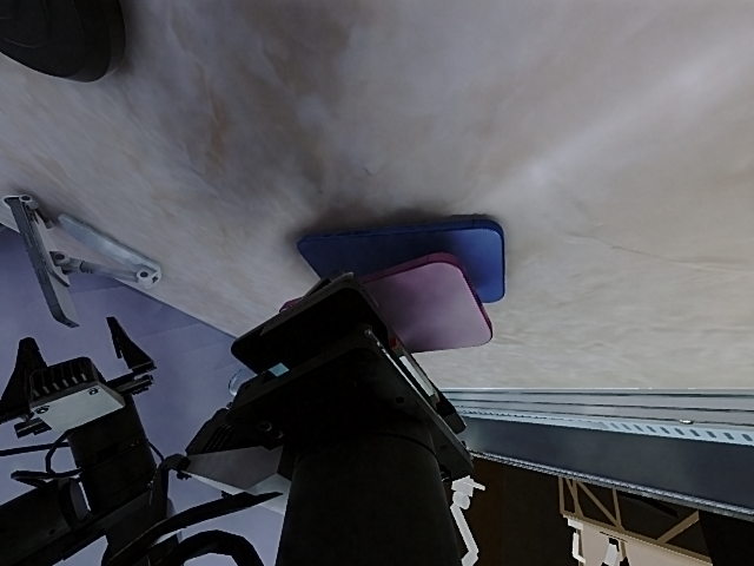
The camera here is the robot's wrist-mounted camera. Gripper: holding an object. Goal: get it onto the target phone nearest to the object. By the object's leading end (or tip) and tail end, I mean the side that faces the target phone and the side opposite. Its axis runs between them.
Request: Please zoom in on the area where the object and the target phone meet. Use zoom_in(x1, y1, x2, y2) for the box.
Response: zoom_in(140, 60, 590, 510)
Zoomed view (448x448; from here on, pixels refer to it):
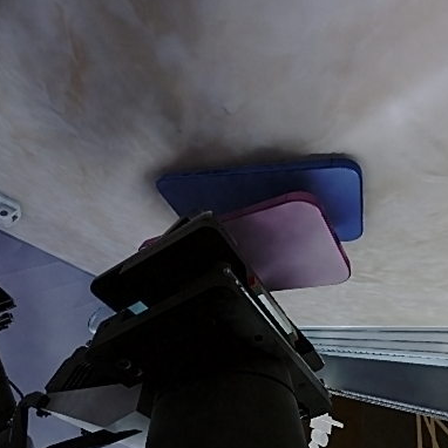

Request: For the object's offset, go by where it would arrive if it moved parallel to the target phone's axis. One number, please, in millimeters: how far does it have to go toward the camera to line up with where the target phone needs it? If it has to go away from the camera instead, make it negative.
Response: +16.7 mm

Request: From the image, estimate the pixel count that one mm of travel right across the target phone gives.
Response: 1.4

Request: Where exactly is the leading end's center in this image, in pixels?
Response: (233, 255)

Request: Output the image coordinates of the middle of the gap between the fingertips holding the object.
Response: (222, 252)

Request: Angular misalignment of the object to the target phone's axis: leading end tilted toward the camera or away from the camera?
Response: away

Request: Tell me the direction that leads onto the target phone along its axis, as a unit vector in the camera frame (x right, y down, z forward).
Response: [0.30, -0.79, 0.54]

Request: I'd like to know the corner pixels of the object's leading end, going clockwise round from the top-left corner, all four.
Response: (137, 242), (313, 184), (355, 272), (189, 294)

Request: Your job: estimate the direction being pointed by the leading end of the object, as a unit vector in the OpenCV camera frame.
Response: [0.27, -0.65, 0.71]

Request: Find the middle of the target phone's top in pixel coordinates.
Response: (250, 210)

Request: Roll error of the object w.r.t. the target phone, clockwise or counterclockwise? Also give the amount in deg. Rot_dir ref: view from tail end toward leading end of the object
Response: counterclockwise, 14.7°

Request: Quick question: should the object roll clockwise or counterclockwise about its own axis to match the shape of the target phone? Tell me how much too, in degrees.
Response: clockwise, 14.7°

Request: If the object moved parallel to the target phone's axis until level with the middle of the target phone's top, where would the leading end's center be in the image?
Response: (245, 221)

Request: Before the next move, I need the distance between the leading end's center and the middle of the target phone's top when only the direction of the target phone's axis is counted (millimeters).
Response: 31.1 mm
